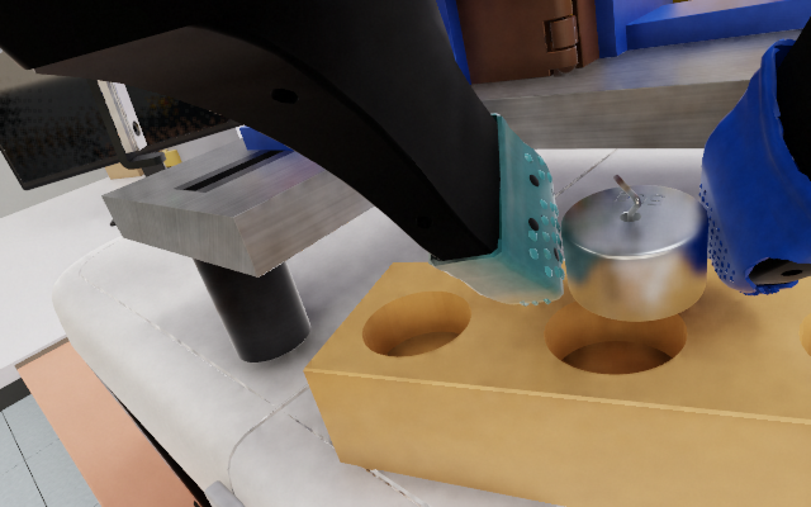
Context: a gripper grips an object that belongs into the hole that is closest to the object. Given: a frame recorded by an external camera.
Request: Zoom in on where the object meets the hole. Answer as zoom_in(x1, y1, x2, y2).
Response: zoom_in(450, 140, 770, 460)
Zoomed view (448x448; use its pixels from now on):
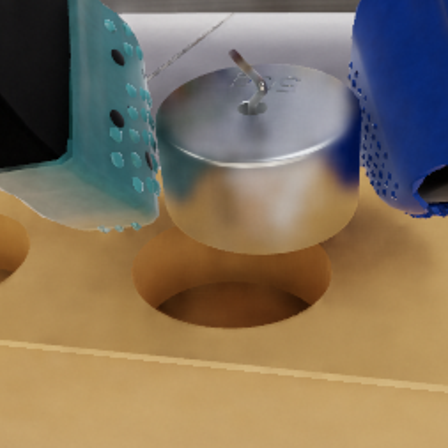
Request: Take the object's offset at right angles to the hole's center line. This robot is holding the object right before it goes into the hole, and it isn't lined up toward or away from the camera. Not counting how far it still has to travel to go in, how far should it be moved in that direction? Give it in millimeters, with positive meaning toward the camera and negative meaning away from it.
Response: +6.6 mm
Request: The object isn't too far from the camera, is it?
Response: Yes, it is.
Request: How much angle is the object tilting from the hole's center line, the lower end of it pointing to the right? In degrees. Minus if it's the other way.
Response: 0
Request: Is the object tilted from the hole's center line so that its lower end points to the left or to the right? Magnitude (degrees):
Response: 0 deg
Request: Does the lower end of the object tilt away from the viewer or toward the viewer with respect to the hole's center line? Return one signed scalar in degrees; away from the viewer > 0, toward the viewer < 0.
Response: 6
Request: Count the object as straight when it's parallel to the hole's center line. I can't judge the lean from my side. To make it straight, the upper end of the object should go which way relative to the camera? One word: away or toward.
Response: away
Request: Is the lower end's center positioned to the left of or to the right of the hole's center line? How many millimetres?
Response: Right, 4.7 mm
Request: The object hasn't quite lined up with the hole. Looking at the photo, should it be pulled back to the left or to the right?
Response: It should be pulled back to the left.
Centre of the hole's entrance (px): [226, 266]
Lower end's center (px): [257, 198]
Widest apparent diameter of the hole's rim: 200 px
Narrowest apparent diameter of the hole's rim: 112 px
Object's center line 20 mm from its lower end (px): [250, 72]
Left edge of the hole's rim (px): [131, 268]
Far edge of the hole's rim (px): [224, 216]
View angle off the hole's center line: 54 deg
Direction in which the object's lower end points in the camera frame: [0.26, 0.82, 0.52]
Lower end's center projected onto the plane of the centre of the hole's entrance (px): [260, 238]
